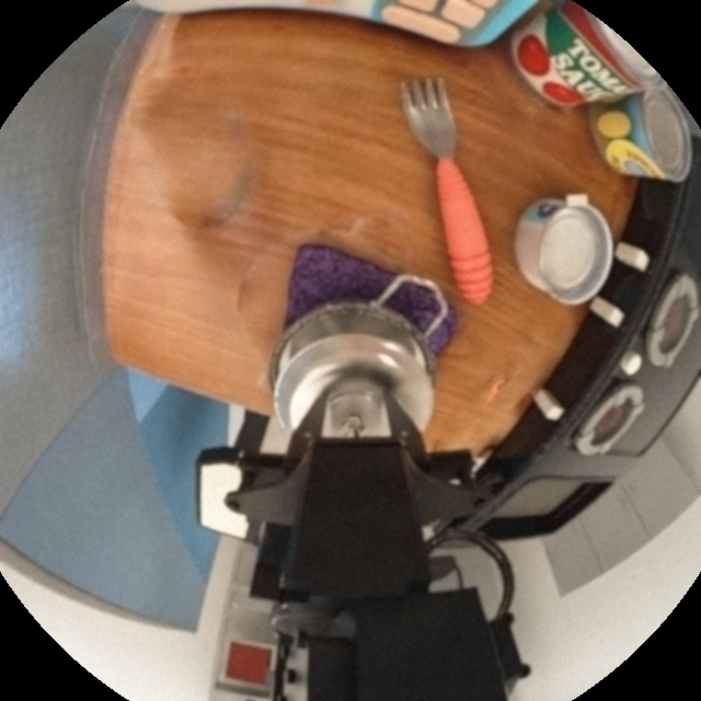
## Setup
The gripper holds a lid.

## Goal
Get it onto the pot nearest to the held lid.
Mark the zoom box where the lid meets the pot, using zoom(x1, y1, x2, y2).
zoom(200, 240, 510, 550)
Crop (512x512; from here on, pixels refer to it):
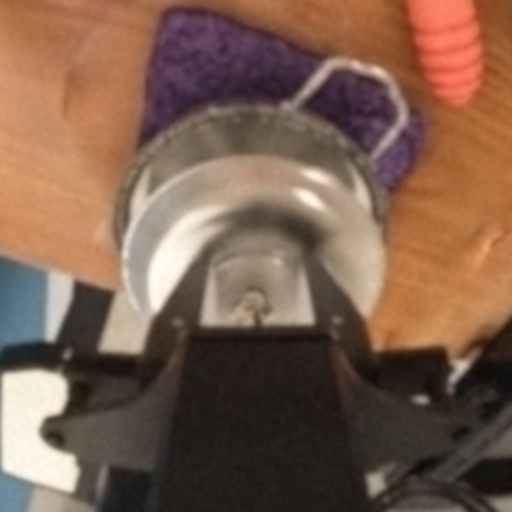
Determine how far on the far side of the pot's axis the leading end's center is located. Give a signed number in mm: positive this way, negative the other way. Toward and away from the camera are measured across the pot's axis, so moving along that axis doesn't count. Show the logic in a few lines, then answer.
Leading end at (253, 279), pot at (250, 239)
Gap along the axis ≈ 11.4 mm
Pushed straight on, it lands at (253, 259)
Its miss has a component of 19.9 px to the far side
Scale that way ≈ 2.1 px/mm
Offset = 19.9 / 2.1 = 9.5 mm
Answer: 9.5
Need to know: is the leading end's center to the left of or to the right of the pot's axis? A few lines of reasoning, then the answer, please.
Leading end at (253, 279), pot at (250, 239)
Gap along the axis ≈ 11.4 mm
Pushed straight on, it lands at (253, 259)
Its miss has a component of 3.1 px right
Scale that way ≈ 2.68 px/mm
Offset = 3.1 / 2.68 = 1.2 mm
Answer: right
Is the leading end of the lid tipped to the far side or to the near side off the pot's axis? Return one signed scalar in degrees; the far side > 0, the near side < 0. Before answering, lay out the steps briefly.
Leading end at (253, 279)
10 mm back along its center line: (252, 296)
If it were straight, that would be at (253, 298)
The difference has a component of 2.2 px to the near side
At about 2.08 px/mm, that's 2.2 / 2.08 = 1.1 mm
Its back end leans asin(1.1 / 10) = 6° that way, so its leading end points to the far side
Answer: 6
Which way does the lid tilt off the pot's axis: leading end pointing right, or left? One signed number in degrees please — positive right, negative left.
0
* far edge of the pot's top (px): (250, 334)
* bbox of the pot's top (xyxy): [114, 107, 386, 334]
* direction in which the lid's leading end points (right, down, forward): [0.01, -0.40, 0.91]
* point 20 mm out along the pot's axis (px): (249, 275)
